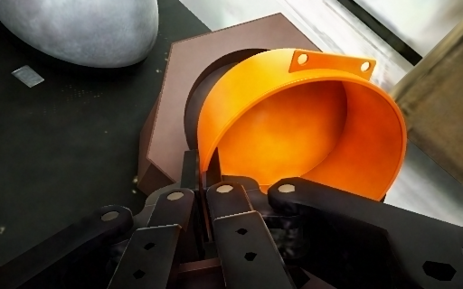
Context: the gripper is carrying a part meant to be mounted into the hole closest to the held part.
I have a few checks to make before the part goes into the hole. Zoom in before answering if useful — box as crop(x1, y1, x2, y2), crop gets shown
crop(110, 10, 380, 280)
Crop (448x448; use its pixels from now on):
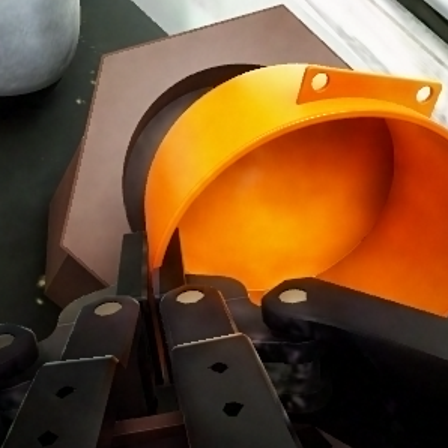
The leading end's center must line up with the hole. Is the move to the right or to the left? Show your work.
Leading end at (274, 189), hole at (246, 185)
Gap along the axis ≈ 27.1 mm
Pushed straight in, it lands at (256, 197)
Its miss has a component of 9.9 px to the right
Scale that way ≈ 2.82 px/mm
Offset = 9.9 / 2.82 = 3.5 mm
So: Left
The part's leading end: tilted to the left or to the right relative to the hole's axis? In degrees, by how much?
6° left
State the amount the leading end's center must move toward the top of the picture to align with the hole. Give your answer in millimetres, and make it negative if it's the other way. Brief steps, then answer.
Leading end at (274, 189), hole at (246, 185)
Gap along the axis ≈ 27.1 mm
Pushed straight in, it lands at (256, 197)
Its miss has a component of 12.2 px toward the bottom of the picture
Scale that way ≈ 2.84 px/mm
Offset = 12.2 / 2.84 = 4.3 mm
So: 4.3
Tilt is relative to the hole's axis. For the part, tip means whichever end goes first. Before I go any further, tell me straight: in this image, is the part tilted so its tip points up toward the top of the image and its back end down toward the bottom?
Yes
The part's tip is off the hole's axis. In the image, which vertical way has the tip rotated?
Up
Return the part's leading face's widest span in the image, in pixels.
256
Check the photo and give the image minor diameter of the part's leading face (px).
210
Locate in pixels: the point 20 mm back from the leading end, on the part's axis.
(295, 225)
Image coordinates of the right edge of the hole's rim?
(365, 186)
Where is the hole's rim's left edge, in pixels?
(121, 184)
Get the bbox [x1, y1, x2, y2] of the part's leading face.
[149, 65, 393, 288]
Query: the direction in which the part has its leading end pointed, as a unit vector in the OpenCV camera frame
[-0.18, -0.54, 0.82]
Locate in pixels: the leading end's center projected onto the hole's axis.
(262, 175)
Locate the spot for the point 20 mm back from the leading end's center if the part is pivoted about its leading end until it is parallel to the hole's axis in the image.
(291, 182)
